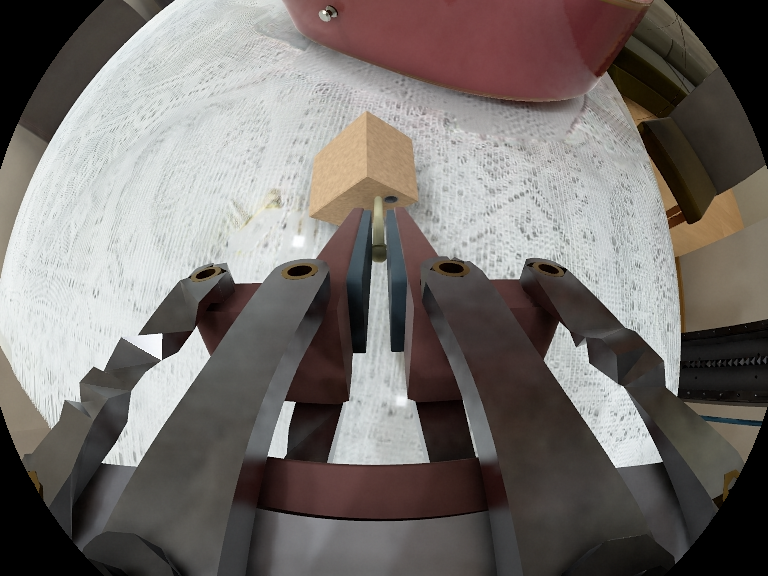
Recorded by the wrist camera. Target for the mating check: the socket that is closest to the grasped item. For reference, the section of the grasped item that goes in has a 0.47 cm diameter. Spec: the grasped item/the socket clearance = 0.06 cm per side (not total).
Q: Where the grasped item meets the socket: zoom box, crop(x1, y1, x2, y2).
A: crop(350, 170, 450, 270)
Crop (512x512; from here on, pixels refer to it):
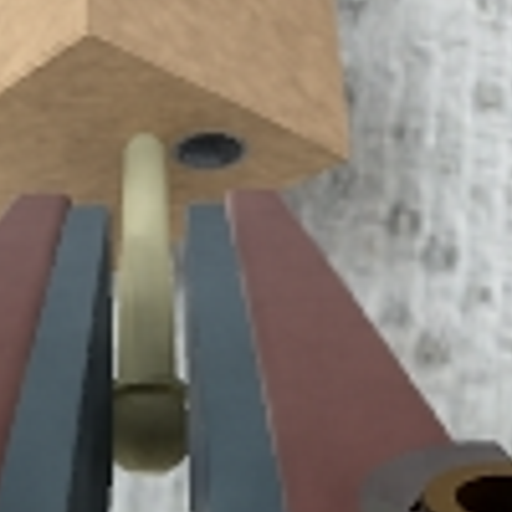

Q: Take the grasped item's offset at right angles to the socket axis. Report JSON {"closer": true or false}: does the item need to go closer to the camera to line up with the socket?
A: {"closer": false}

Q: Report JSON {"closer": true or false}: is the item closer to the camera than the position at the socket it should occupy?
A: {"closer": true}

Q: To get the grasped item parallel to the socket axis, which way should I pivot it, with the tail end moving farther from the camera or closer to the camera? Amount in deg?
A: farther, 1.0°
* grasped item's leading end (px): (144, 141)
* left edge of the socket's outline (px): (175, 152)
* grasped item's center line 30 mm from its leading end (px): (147, 471)
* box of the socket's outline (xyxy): [176, 134, 242, 167]
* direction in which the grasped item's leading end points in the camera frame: [-0.02, -0.98, 0.22]

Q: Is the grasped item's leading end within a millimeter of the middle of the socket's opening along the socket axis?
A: yes
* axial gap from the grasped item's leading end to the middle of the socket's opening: 0.2 mm
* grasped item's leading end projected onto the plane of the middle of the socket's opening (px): (144, 138)
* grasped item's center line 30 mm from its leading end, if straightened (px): (155, 473)
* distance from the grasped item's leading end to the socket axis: 6.2 mm
